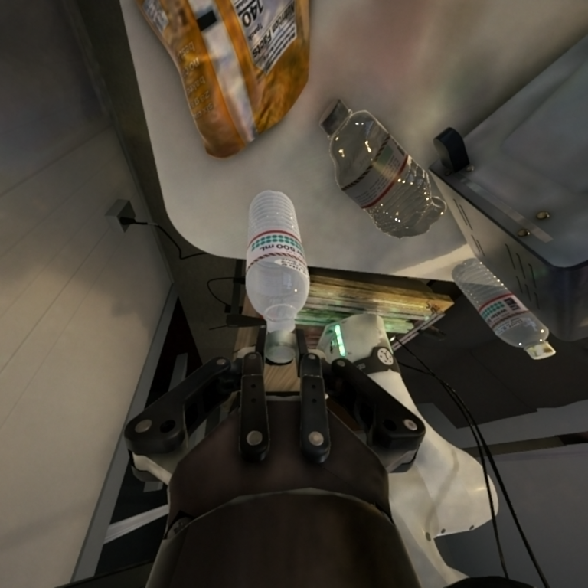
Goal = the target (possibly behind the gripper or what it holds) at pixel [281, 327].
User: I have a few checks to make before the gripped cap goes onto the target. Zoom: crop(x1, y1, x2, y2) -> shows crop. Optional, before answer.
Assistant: crop(250, 280, 350, 380)
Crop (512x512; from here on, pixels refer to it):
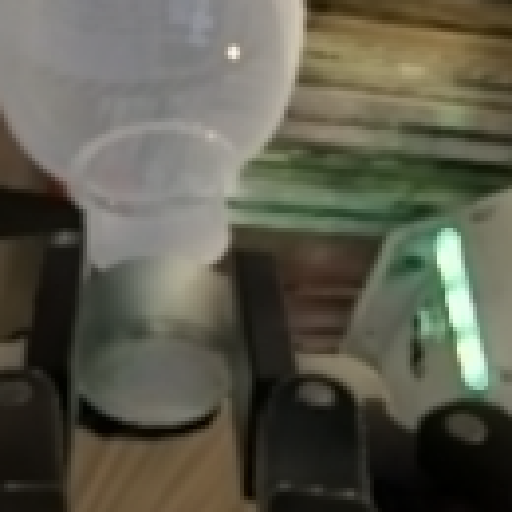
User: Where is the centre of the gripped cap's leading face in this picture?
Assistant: (159, 310)
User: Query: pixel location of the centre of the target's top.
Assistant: (158, 244)
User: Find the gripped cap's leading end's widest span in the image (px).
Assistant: 160
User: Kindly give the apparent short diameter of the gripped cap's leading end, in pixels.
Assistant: 105
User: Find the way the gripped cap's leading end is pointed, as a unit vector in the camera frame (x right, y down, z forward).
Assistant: [-0.02, -0.62, 0.79]
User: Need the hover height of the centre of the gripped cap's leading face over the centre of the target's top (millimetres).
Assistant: 6.8
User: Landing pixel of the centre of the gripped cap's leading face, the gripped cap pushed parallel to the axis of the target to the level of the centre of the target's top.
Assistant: (156, 274)
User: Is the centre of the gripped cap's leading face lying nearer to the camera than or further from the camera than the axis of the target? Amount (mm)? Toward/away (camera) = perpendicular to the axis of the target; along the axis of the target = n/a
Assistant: 9.9 mm further
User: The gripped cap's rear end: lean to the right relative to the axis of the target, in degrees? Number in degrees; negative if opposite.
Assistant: -5
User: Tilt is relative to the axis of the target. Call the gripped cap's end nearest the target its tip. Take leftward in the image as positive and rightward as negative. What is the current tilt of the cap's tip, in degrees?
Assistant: -5°
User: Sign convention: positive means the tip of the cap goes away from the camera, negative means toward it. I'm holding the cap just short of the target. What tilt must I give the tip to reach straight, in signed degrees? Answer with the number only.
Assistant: -13
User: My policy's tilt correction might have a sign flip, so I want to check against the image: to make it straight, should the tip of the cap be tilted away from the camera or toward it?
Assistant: The tip should be tilted toward the camera.
